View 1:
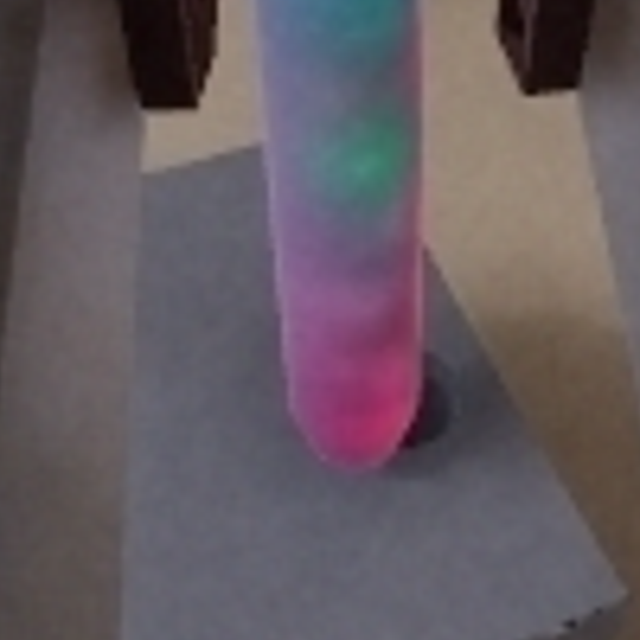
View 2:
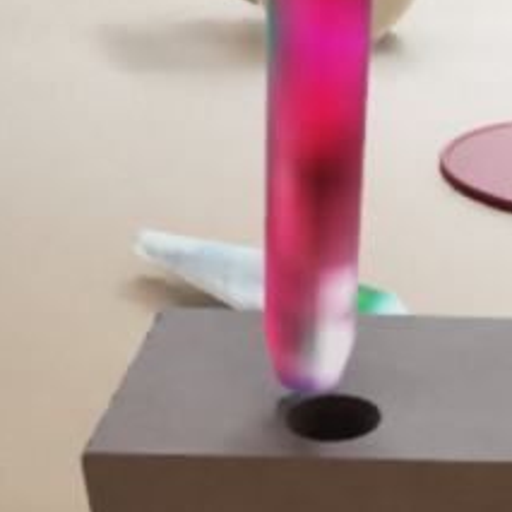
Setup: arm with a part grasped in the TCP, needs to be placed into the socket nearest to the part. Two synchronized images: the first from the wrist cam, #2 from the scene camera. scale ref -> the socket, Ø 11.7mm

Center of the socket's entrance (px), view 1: (396, 396)
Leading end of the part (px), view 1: (355, 433)
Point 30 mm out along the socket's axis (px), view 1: (401, 219)
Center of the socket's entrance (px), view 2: (333, 417)
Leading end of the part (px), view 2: (308, 376)
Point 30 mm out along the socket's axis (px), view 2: (320, 183)
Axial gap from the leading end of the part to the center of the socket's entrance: 2.7 mm
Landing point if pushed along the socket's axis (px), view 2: (309, 395)
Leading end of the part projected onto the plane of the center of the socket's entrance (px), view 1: (355, 445)
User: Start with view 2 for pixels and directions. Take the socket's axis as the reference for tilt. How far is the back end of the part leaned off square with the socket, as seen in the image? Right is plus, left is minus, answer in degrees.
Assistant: 4.8°
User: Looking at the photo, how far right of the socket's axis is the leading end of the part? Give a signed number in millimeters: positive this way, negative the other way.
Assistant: -2.8
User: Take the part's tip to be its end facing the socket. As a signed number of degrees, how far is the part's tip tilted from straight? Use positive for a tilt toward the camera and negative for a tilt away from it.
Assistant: -1.8°
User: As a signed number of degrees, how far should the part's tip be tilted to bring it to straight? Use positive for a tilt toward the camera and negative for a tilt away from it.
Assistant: +1.8°
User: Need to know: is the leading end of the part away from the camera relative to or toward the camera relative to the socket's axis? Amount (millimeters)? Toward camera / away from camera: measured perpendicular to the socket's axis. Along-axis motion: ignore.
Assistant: Away, 5.9 mm
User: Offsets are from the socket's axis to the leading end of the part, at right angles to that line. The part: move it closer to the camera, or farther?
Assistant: Closer
